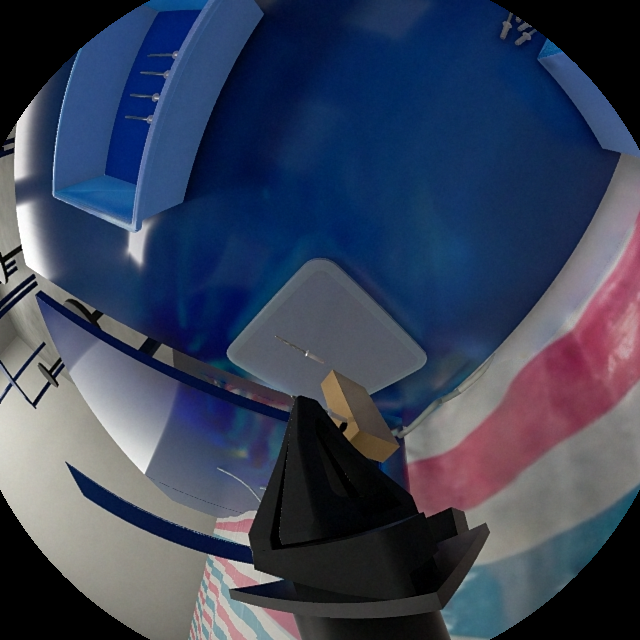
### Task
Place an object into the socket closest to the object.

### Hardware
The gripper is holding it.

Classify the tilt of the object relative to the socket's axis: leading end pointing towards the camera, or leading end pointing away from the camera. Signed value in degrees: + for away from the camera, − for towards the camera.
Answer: 13
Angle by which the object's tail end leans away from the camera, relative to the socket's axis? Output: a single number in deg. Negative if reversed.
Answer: -13
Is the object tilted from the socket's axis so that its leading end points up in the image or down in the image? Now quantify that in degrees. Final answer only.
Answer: up, 1°
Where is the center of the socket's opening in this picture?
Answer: x=343, y=426
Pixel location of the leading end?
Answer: x=346, y=420
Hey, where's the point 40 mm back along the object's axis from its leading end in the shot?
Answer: x=300, y=400
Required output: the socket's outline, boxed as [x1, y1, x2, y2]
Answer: [339, 421, 346, 431]
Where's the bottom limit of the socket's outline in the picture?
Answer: x=340, y=431
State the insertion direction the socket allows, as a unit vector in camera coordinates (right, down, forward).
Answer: [0.79, 0.53, 0.30]
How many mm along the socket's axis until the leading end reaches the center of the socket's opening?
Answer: 2.0 mm
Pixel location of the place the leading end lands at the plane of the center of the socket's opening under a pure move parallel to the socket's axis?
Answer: x=348, y=421
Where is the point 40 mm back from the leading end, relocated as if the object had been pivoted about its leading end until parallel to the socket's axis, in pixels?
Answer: x=294, y=395
